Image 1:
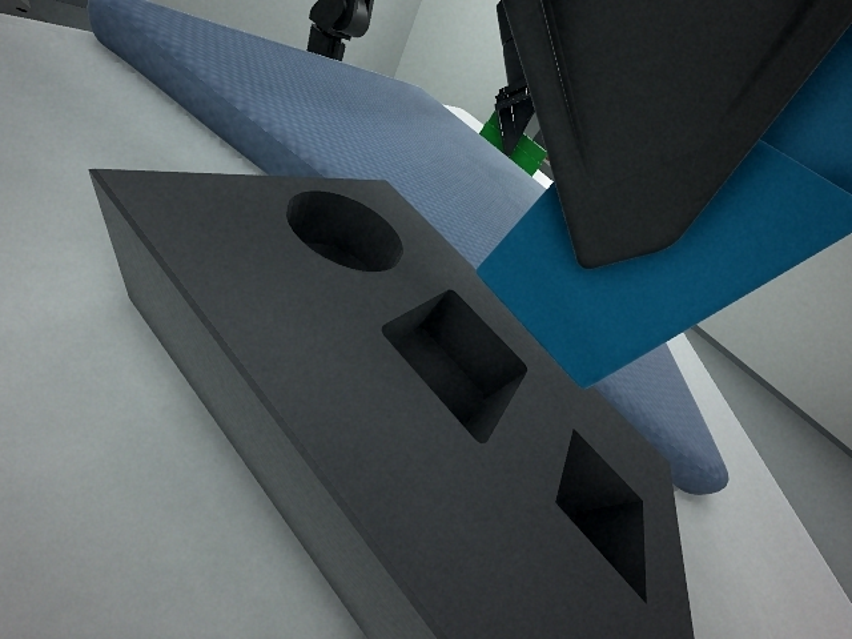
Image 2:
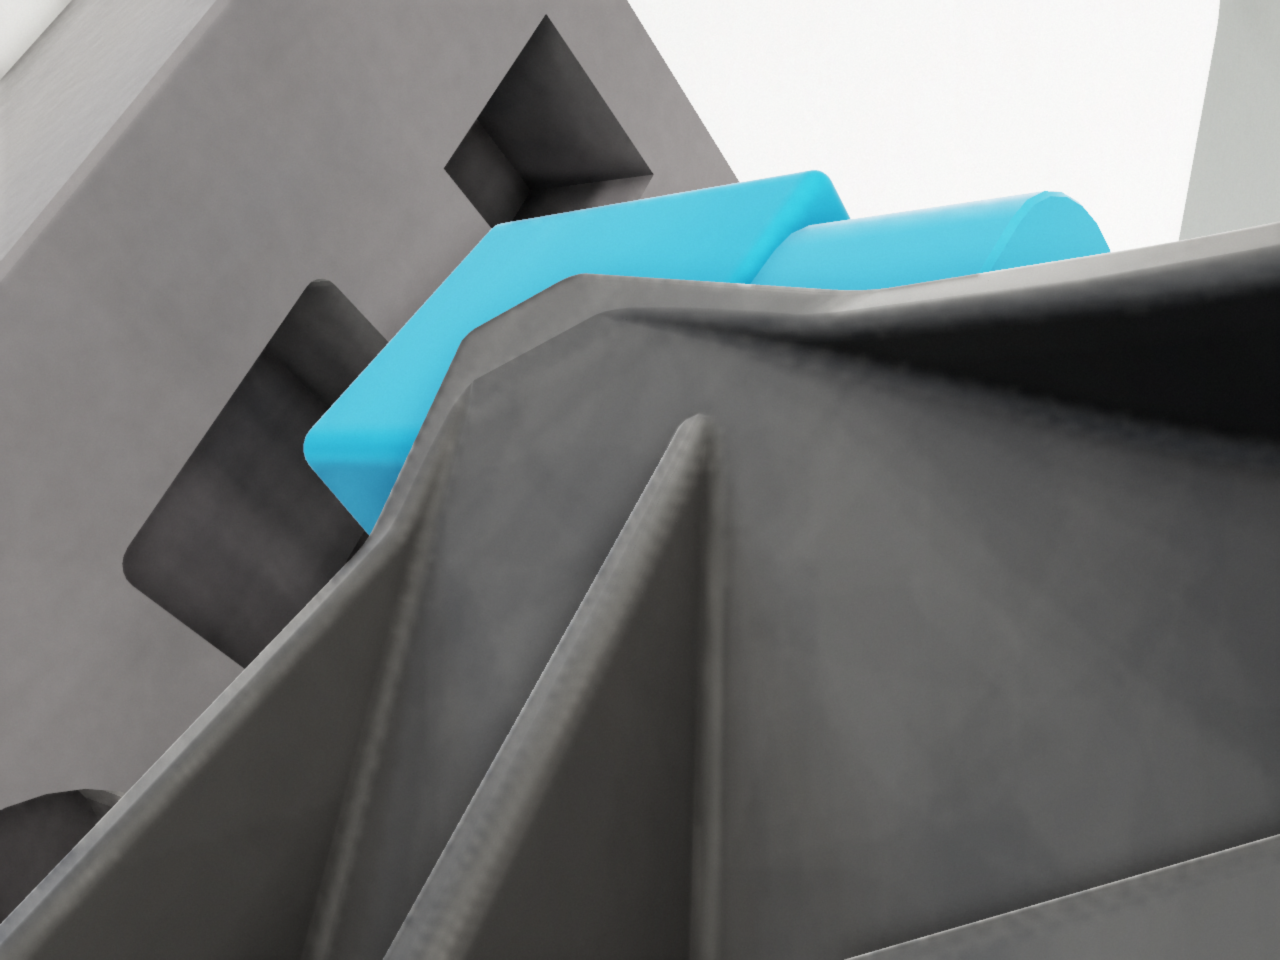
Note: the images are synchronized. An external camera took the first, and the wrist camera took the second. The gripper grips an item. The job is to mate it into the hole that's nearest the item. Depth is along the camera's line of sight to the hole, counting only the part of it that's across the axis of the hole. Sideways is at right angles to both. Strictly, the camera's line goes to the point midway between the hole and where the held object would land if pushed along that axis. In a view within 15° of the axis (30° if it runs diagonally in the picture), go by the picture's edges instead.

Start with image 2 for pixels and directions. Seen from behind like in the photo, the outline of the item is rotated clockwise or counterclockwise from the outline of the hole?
clockwise
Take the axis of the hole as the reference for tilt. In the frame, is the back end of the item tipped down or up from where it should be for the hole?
up
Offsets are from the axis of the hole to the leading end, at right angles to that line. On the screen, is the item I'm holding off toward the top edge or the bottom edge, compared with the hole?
top
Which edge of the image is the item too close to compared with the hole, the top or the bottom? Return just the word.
top
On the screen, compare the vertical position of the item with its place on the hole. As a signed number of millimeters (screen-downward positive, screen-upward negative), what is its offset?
-7.9 mm
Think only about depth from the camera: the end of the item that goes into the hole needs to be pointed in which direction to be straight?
Toward the camera
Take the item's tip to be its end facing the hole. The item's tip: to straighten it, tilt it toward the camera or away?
Toward, by 4°.
